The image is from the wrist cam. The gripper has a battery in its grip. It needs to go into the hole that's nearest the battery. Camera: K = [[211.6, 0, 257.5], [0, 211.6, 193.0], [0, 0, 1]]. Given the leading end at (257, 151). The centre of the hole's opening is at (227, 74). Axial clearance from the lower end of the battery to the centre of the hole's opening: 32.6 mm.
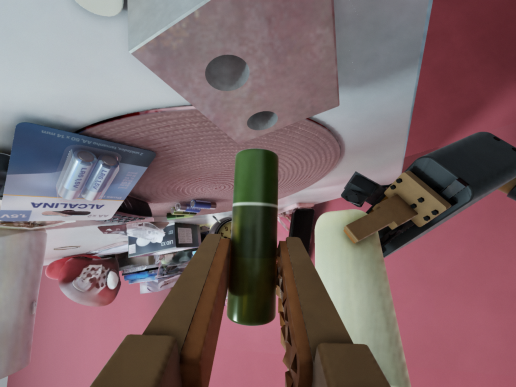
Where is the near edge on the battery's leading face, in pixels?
(256, 143)
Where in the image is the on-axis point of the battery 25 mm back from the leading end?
(254, 228)
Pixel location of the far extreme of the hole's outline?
(231, 90)
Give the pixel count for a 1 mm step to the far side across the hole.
2.2
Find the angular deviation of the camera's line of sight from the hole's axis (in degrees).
45.0°
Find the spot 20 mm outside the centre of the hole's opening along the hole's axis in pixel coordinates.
(235, 121)
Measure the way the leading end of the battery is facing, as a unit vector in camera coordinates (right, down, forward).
[0.03, -0.98, 0.18]
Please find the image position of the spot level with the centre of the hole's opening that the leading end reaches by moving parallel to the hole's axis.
(242, 72)
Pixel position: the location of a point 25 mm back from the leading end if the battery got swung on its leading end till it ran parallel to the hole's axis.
(271, 226)
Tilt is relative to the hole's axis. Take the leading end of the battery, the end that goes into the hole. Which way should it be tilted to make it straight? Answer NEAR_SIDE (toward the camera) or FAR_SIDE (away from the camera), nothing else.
FAR_SIDE
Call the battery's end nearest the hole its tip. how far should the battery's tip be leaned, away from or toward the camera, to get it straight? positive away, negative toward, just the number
+4.8°
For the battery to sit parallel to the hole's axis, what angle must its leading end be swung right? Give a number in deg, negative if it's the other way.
-12.1
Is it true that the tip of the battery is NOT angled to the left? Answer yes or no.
yes
